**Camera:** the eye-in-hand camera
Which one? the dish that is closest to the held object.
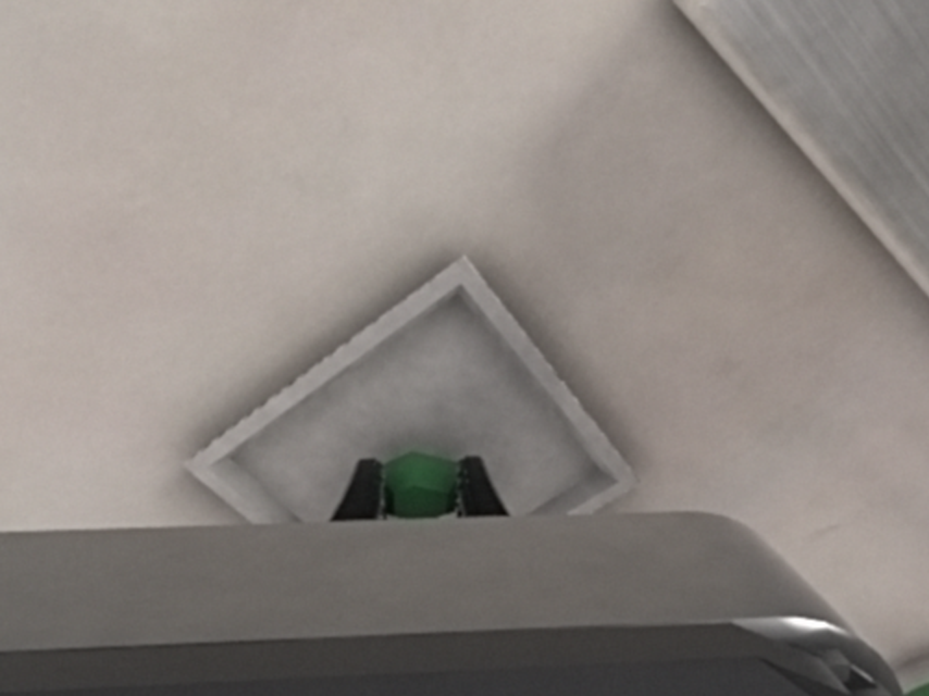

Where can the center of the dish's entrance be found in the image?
(420, 475)
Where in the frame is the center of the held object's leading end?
(420, 475)
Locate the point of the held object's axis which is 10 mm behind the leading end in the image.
(419, 497)
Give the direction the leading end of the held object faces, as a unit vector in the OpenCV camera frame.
[-0.09, -0.54, 0.83]
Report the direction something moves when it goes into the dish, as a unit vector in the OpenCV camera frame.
[-0.09, -0.60, 0.79]
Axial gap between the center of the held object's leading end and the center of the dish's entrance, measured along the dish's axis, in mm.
4.6 mm
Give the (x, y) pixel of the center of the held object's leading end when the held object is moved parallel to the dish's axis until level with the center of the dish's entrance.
(420, 464)
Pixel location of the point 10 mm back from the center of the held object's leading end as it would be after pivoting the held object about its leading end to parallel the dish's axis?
(419, 500)
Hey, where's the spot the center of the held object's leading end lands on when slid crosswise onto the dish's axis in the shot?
(419, 486)
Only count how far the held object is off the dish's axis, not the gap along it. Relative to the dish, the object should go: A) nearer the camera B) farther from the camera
B
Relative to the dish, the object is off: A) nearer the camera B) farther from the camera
A
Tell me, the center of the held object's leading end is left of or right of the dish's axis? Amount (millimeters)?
0.0 mm
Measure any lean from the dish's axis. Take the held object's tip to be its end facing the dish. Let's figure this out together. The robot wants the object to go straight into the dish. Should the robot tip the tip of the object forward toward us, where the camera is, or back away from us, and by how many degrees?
Forward toward us, 4.2 degrees.
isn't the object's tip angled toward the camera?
no
